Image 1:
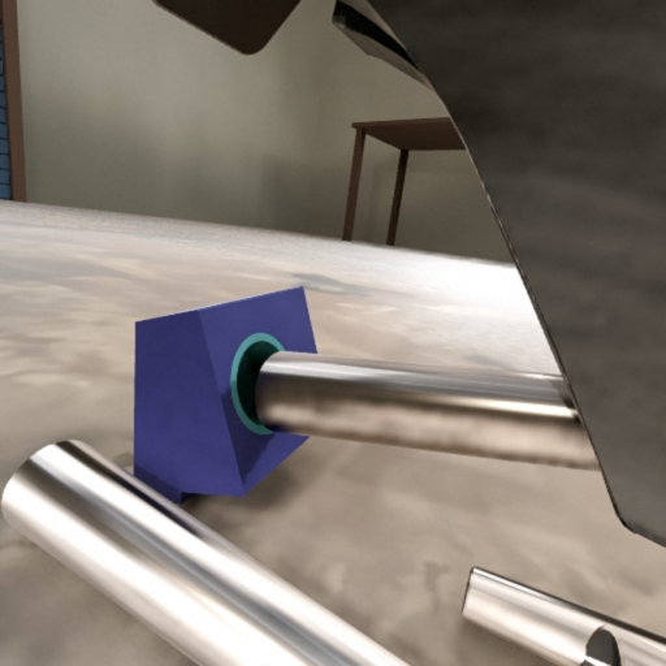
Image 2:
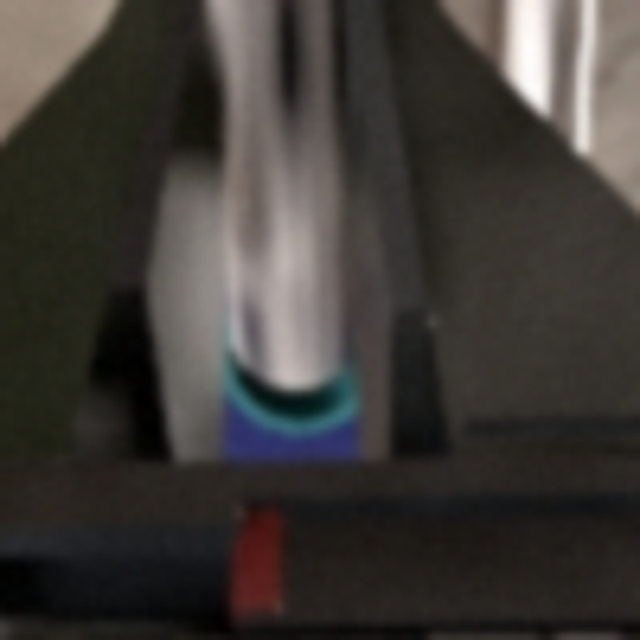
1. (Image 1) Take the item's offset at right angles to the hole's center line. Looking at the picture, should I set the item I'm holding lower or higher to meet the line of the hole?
higher
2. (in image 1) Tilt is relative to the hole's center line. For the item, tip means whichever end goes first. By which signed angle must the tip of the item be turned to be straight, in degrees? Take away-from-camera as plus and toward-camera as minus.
-2°
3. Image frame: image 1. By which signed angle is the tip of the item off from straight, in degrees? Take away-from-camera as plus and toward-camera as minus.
+2°
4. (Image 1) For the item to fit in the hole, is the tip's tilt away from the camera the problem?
Yes
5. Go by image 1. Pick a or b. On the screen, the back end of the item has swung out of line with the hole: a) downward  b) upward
a
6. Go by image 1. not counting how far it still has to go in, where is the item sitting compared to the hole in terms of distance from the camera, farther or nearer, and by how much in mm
farther, 0.9 mm
